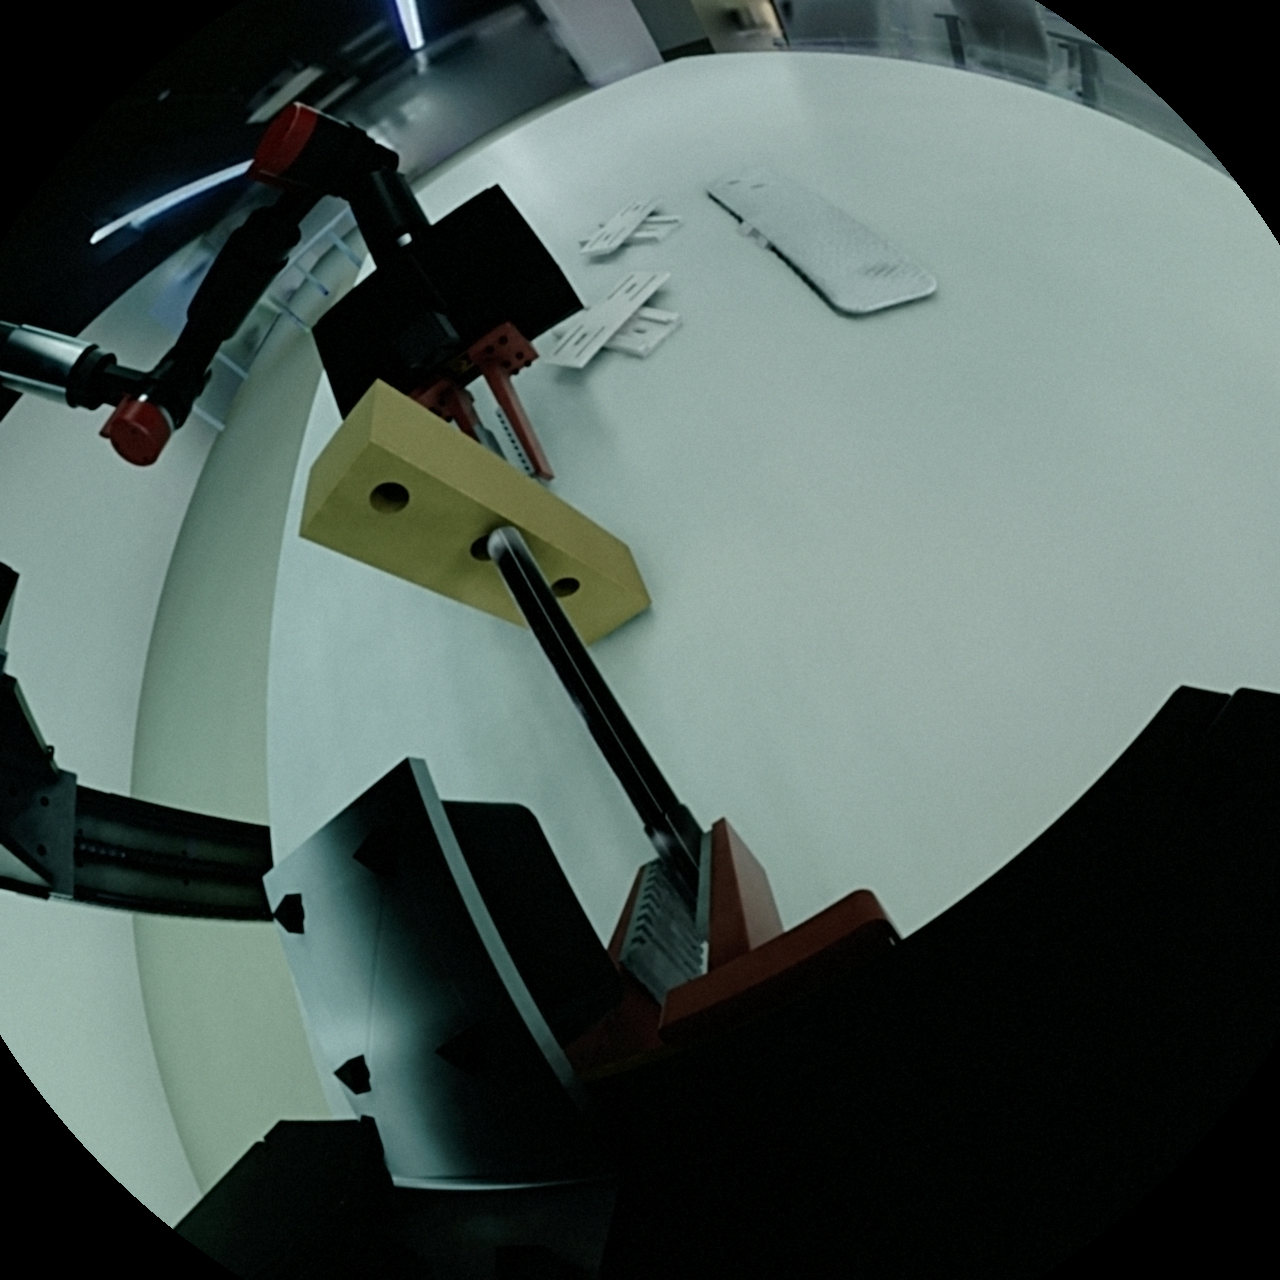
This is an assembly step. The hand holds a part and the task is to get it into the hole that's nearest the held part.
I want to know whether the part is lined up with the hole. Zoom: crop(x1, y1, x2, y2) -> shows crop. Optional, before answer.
crop(430, 430, 610, 610)
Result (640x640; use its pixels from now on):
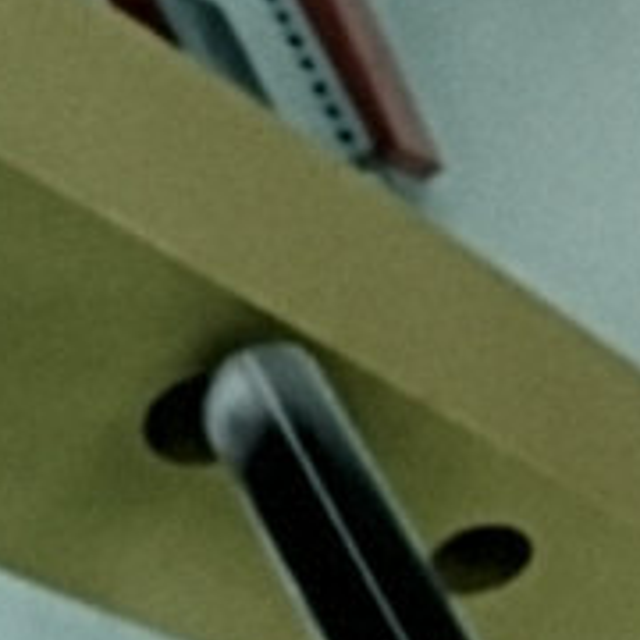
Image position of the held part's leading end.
(250, 379)
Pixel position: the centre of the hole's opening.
(206, 421)
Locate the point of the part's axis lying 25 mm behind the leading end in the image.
(367, 590)
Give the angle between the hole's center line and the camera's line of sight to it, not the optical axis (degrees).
47°
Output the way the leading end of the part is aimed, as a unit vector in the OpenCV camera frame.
[-0.51, -0.78, 0.35]
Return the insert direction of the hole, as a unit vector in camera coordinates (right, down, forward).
[-0.31, -0.82, 0.48]
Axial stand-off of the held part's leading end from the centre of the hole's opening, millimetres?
3.6 mm
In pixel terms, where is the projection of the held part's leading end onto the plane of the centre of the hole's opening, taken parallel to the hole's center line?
(244, 351)
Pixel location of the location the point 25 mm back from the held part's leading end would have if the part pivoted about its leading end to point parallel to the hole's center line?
(298, 599)
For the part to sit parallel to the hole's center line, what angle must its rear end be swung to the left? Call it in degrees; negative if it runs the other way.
13
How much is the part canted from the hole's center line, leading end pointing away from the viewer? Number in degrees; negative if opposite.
-4
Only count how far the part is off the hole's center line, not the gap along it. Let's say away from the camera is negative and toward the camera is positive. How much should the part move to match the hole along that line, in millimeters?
-8.0 mm
